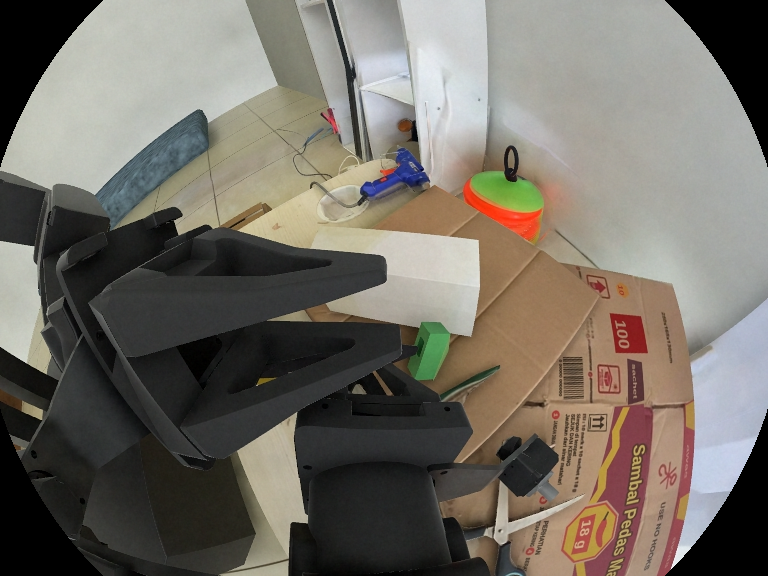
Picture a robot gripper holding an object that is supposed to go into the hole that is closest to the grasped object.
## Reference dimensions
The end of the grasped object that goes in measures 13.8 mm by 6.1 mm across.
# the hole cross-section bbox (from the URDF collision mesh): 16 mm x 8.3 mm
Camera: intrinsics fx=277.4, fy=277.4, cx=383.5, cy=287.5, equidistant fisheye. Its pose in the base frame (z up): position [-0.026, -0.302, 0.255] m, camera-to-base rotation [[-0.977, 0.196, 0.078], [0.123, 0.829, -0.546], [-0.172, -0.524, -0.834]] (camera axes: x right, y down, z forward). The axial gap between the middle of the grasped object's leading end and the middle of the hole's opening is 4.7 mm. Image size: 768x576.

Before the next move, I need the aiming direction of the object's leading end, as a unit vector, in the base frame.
[-0.87, -0.13, -0.48]
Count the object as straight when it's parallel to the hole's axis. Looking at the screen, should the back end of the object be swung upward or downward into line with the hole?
upward
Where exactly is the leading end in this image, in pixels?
(417, 350)
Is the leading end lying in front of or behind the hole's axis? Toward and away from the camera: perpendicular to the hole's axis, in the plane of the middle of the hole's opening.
in front
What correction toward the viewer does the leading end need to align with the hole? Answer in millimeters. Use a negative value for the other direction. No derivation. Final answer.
-4.3
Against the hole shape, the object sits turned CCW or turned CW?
CW
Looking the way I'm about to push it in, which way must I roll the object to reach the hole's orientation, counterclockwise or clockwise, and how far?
Counterclockwise, 11°.
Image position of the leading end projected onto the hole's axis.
(414, 347)
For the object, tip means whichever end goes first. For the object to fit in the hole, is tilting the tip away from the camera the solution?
No
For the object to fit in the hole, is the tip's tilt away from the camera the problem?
Yes
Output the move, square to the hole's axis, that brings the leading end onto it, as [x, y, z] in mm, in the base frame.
[1.5, -4.0, -2.7]
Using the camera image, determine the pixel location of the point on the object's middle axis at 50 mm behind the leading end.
(355, 358)
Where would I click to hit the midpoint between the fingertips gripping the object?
(360, 355)
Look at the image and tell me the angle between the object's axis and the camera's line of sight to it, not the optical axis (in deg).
60°
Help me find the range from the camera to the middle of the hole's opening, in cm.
22.5 cm
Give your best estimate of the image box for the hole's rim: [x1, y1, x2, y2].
[415, 335, 424, 358]
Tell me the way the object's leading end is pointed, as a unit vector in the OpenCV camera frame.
[0.91, -0.02, 0.40]
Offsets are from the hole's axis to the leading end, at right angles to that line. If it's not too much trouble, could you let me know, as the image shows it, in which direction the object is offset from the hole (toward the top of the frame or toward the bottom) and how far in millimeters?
Toward the bottom of the frame, 2.6 mm
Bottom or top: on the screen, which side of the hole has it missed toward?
bottom
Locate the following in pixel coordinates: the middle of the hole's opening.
(419, 346)
